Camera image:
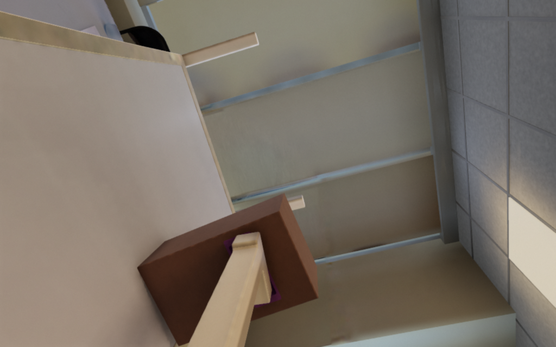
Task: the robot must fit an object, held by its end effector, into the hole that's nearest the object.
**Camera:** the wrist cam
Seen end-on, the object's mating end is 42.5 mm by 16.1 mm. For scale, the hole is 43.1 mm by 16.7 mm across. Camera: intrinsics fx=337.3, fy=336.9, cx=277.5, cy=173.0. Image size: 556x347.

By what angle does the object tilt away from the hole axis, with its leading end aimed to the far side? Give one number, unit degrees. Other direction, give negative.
0.6
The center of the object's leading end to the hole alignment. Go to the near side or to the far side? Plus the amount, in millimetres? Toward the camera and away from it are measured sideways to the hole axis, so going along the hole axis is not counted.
6.6 mm to the far side
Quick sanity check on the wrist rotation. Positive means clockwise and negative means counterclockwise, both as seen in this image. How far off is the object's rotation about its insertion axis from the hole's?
12.7°
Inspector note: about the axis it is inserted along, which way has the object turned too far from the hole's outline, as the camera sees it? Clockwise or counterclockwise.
clockwise
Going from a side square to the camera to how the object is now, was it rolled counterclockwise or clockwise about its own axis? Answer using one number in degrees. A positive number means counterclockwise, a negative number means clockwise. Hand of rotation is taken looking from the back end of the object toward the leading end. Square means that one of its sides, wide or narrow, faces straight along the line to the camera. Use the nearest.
27.4
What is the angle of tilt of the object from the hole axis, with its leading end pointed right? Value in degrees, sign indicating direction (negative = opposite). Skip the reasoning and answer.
-1.1
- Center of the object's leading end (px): [254, 262]
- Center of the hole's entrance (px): [252, 270]
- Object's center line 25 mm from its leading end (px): [248, 281]
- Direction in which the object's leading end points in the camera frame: [0.07, -0.19, 0.98]
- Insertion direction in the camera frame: [0.09, -0.19, 0.98]
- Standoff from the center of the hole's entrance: 1.7 mm
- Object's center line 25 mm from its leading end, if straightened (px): [247, 281]
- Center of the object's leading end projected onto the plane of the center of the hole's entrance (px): [254, 261]
